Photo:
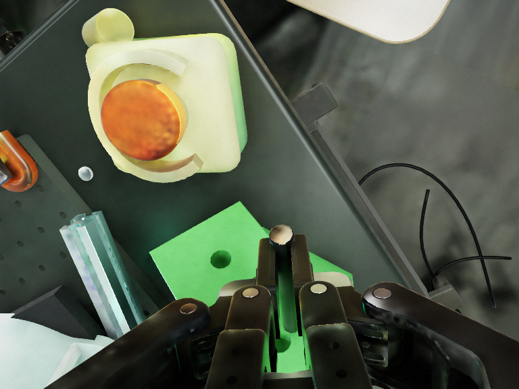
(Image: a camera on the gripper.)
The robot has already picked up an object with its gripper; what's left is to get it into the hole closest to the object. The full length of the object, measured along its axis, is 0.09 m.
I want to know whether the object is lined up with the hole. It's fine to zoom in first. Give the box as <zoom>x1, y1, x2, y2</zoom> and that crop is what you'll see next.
<zoom>240, 280, 340, 380</zoom>
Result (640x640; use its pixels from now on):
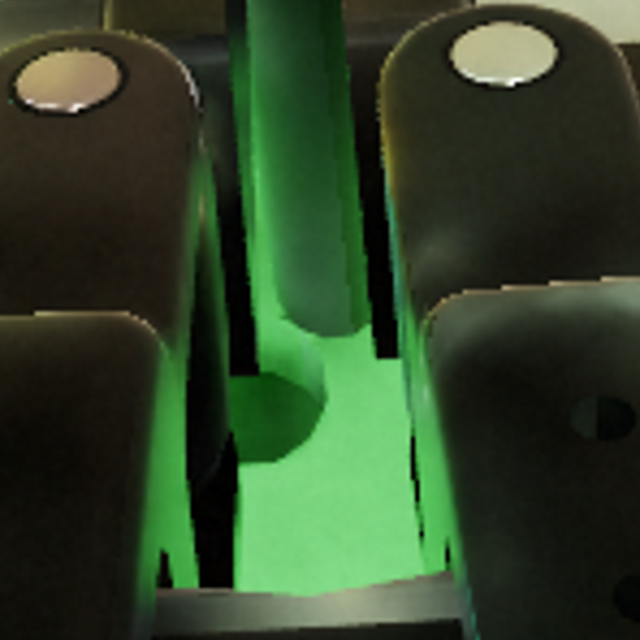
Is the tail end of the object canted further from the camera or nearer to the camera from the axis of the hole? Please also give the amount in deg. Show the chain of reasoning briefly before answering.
If it were straight, the object would be seen about 23° from end-on
It's seen about 22° from end-on
Its tail end leans 23 - 22 = 1° nearer to the camera, so its leading end points further from the camera
Final answer: 1° nearer
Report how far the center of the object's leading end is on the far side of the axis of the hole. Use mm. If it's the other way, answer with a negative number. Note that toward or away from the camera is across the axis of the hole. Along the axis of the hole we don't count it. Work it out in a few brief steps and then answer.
Leading end at x=331, y=290, hole at x=248, y=386
Gap along the axis ≈ 5.6 mm
Pushed straight in, it lands at x=334, y=317
Its miss has a component of 57.9 px further from the camera
Scale that way ≈ 11.52 px/mm
Offset = 57.9 / 11.52 = 5.0 mm
Final answer: 5.0
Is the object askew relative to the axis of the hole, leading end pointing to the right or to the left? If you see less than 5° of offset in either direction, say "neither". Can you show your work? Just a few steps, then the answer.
Leading end at x=331, y=290
30 mm back along its center line: x=312, y=135
If it were straight, that would be at x=315, y=129
The difference has a component of 4.2 px to the left
At about 13.25 px/mm, that's 4.2 / 13.25 = 0.3 mm
Its tail end leans asin(0.3 / 30) = 1° that way, so its leading end points to the right
Final answer: neither
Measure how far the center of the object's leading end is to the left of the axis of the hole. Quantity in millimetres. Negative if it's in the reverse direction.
-8.0
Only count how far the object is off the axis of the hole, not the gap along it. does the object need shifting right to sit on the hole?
no
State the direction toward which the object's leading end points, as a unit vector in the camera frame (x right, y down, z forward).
[0.11, 0.62, 0.77]
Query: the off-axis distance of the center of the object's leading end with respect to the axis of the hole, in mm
9.5
